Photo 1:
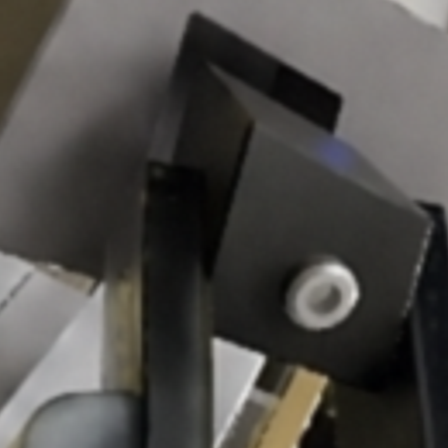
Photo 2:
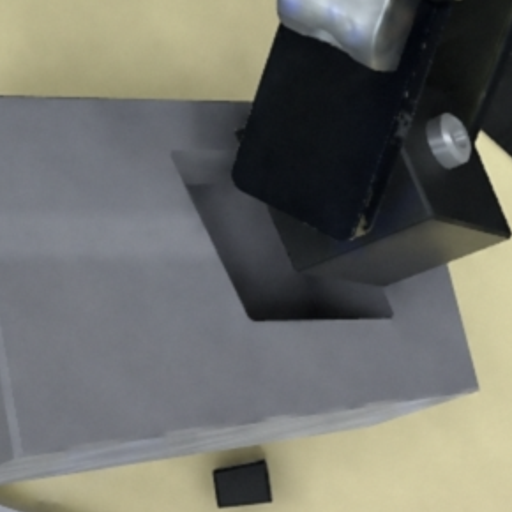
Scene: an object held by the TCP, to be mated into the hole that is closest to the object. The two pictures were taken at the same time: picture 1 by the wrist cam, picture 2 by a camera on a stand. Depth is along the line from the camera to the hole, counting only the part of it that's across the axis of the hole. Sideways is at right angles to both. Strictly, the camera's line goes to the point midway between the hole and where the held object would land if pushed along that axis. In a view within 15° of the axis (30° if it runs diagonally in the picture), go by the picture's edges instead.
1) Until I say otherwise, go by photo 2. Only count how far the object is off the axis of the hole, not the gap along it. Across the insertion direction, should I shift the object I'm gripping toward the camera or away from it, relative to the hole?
I should shift it toward the camera.
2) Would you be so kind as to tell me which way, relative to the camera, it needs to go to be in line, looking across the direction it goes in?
Toward the camera
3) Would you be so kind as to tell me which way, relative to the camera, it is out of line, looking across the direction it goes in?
Away from the camera
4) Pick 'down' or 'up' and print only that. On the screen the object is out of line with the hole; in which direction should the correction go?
down
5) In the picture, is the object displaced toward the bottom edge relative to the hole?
No
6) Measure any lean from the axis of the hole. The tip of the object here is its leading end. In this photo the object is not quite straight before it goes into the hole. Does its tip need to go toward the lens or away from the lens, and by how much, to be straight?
Away from the lens, 17°
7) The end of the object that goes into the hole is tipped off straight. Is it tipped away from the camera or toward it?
toward
